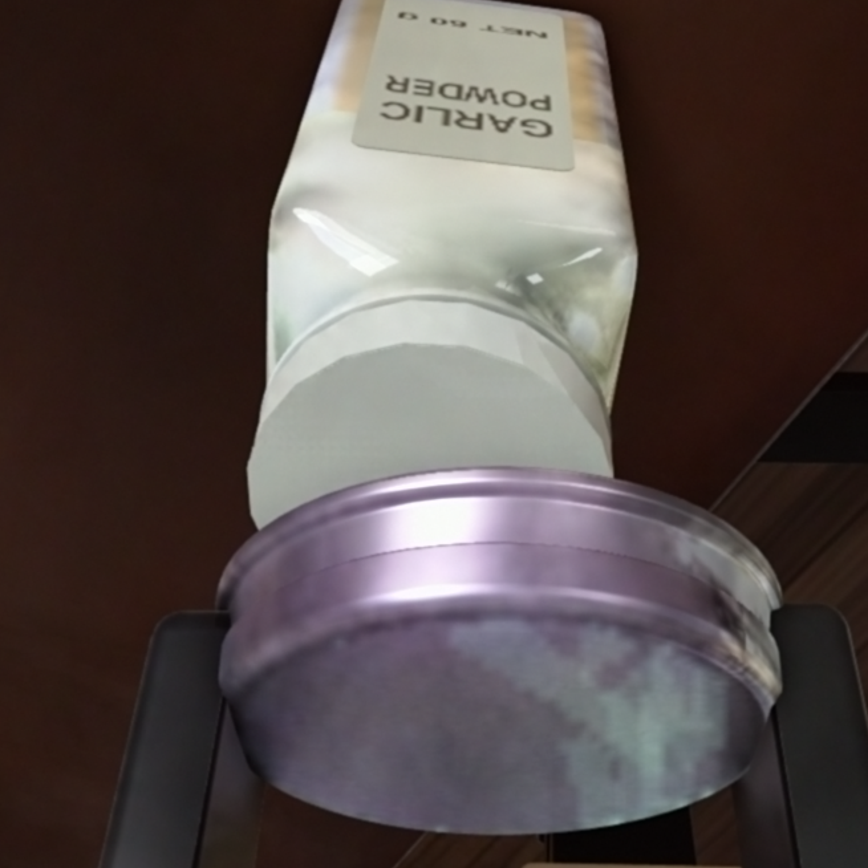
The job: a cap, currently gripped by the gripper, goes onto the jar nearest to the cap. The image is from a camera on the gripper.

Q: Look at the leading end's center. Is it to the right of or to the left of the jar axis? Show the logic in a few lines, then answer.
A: Leading end at (500, 617), jar at (431, 500)
Gap along the axis ≈ 33.4 mm
Pushed straight on, it lands at (504, 390)
Its miss has a component of 67.1 px to the right
Scale that way ≈ 9.74 px/mm
Offset = 67.1 / 9.74 = 6.9 mm
Final answer: right
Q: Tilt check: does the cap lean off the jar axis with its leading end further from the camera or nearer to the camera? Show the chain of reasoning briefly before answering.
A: If it were straight, the cap would be seen about 43° from end-on
It's seen about 61° from end-on
Its rear end leans 61 - 43 = 18° further from the camera, so its leading end points nearer to the camera
Final answer: nearer
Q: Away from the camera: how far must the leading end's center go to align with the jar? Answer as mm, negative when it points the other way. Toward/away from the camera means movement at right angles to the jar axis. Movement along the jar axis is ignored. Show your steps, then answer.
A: Leading end at (500, 617), jar at (431, 500)
Gap along the axis ≈ 33.4 mm
Pushed straight on, it lands at (504, 390)
Its miss has a component of 113.7 px nearer to the camera
Scale that way ≈ 7.92 px/mm
Offset = 113.7 / 7.92 = 14.4 mm
Final answer: 14.4
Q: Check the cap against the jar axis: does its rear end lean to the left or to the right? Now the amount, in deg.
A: 2° right
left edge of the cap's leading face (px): (218, 611)
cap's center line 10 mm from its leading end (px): (500, 733)
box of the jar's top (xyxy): [249, 342, 615, 634]
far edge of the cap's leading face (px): (485, 733)
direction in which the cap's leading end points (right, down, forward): [-0.01, -0.83, 0.56]
